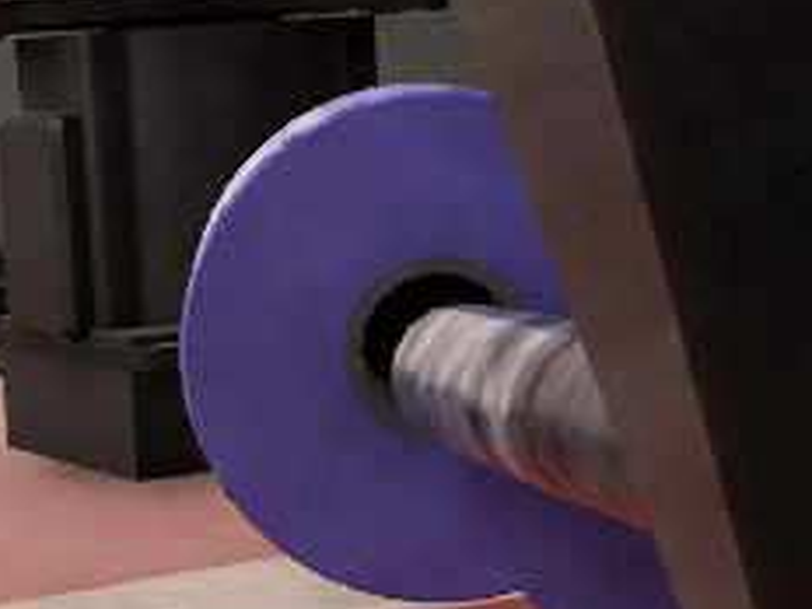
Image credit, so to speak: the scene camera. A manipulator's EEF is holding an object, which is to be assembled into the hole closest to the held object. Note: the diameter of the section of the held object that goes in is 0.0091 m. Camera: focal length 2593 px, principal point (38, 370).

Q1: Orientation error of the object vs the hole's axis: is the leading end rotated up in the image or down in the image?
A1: down
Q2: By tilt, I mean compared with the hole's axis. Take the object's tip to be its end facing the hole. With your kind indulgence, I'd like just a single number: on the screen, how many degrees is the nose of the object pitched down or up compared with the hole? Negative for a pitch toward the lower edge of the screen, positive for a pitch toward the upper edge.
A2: -4°
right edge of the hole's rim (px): (519, 351)
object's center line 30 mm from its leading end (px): (563, 403)
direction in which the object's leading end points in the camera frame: [-0.02, -0.05, 1.00]
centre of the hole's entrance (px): (439, 350)
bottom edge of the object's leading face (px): (458, 444)
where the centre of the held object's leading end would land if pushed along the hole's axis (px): (455, 368)
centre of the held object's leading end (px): (458, 373)
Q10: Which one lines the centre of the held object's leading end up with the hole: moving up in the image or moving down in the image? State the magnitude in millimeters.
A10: up, 1 mm
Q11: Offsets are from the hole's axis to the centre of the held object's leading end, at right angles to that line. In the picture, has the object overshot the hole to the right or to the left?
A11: It has overshot to the right.
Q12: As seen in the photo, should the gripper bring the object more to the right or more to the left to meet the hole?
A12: It should bring it more to the left.
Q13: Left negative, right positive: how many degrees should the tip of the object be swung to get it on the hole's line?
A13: 6°
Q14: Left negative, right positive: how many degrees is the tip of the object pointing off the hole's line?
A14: -6°
